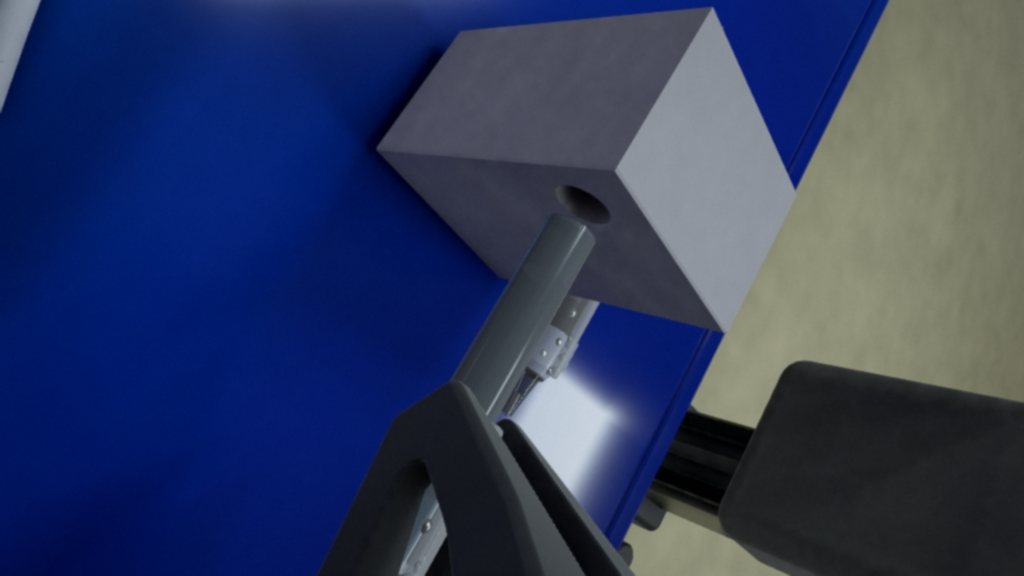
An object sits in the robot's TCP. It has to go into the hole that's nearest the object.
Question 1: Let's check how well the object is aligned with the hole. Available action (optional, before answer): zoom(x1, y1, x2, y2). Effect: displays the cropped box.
zoom(440, 130, 720, 410)
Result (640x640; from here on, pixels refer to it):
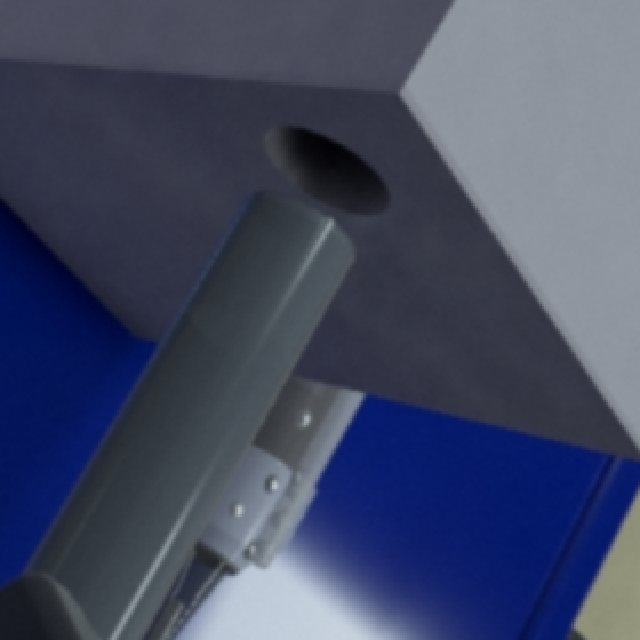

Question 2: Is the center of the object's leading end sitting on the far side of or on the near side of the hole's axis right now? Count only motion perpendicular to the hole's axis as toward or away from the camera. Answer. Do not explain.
Near side

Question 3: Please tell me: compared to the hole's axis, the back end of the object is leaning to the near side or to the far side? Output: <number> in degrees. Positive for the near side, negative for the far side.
0.0

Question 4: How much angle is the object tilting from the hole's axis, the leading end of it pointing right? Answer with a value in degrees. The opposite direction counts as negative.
-1.0
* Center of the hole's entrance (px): (326, 171)
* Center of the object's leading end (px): (300, 227)
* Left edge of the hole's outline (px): (264, 134)
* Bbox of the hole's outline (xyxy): [264, 126, 390, 215]
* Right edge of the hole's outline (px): (388, 208)
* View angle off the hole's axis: 65.4 degrees
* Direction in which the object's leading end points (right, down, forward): [0.49, -0.83, 0.28]

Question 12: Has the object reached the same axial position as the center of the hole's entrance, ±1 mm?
No
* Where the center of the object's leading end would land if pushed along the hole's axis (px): (336, 168)
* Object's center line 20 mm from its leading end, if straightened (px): (176, 433)
